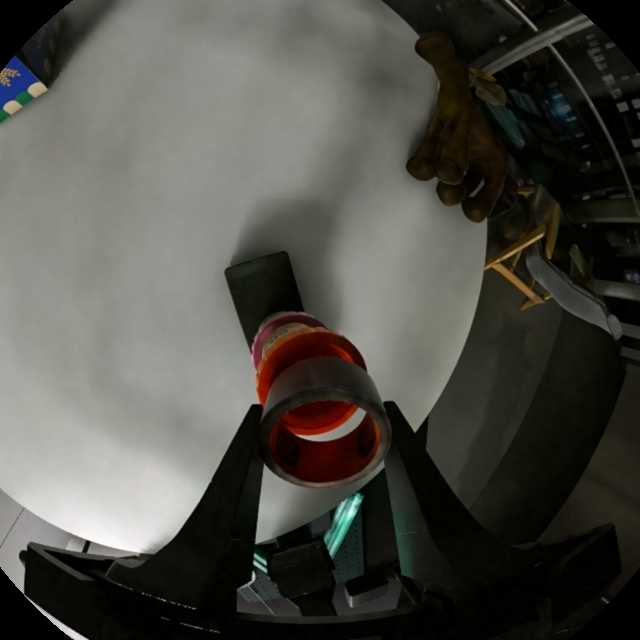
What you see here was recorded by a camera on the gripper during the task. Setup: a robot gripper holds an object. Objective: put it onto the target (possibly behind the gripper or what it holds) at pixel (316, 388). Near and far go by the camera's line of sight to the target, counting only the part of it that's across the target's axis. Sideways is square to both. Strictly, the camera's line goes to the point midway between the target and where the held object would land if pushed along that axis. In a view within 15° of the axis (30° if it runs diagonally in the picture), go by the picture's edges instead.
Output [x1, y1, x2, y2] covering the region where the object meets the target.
[210, 310, 410, 510]
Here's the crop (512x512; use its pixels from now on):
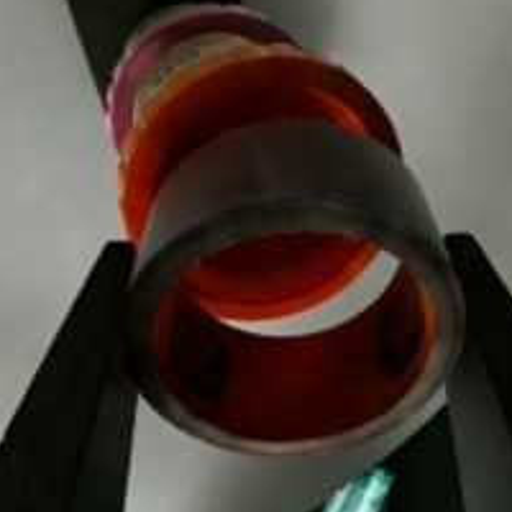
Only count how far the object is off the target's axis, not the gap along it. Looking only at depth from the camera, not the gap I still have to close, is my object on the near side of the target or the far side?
It's on the far side.
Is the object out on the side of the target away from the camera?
Yes
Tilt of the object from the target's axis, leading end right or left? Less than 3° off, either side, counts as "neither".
right
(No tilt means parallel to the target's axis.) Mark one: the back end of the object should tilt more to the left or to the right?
right
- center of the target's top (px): (272, 201)
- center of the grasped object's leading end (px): (289, 247)
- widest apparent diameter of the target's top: 292 px
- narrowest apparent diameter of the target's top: 255 px
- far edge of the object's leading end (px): (350, 341)
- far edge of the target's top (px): (335, 299)
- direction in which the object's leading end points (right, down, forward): [-0.03, -0.26, 0.97]
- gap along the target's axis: 7.3 mm
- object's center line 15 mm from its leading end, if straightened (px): (319, 294)
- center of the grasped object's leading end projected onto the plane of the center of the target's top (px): (276, 228)
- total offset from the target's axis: 5.2 mm
